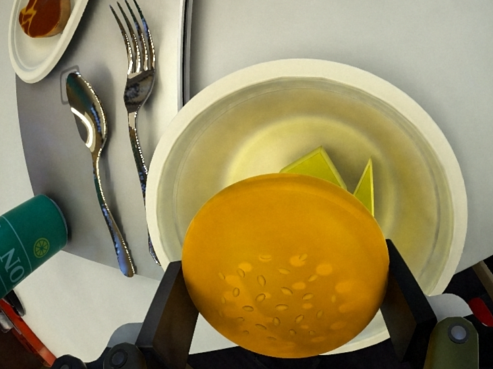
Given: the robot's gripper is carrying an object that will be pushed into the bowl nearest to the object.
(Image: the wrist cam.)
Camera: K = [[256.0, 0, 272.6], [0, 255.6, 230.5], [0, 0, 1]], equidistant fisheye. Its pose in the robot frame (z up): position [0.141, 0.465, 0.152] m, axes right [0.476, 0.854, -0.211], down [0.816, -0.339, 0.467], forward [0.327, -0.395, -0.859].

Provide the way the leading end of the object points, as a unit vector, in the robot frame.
[0.08, -0.06, -1.00]

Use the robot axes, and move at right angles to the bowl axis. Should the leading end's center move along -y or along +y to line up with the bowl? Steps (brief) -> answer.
Move right ≈ 2.0 mm, along [0.64, 0.77, 0.00]
Move farther from the camera ≈ 6.7 mm, along [0.77, -0.64, 0.00]
y: 2.0 × 0.77 + 6.7 × -0.64 = -2.7 mm
Answer: -y

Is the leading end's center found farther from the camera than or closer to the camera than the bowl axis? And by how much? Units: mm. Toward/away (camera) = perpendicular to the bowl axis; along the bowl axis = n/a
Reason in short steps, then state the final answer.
Leading end at (283, 272), bowl at (294, 250)
Gap along the axis ≈ 25.0 mm
Pushed straight in, it lands at (293, 236)
Its miss has a component of 13.3 px closer to the camera
Scale that way ≈ 1.97 px/mm
Offset = 13.3 / 1.97 = 6.8 mm
Answer: Closer, 6.8 mm

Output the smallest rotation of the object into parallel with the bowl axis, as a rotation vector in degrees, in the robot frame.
[3, 5, 0]

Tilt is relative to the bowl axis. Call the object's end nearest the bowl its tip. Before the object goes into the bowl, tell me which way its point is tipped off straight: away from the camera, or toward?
Away

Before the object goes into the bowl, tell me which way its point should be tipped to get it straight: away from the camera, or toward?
Toward
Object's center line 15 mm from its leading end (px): (274, 299)
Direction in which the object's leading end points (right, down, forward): [0.20, -0.38, 0.90]
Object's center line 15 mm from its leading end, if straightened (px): (273, 302)
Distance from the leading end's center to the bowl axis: 7.0 mm
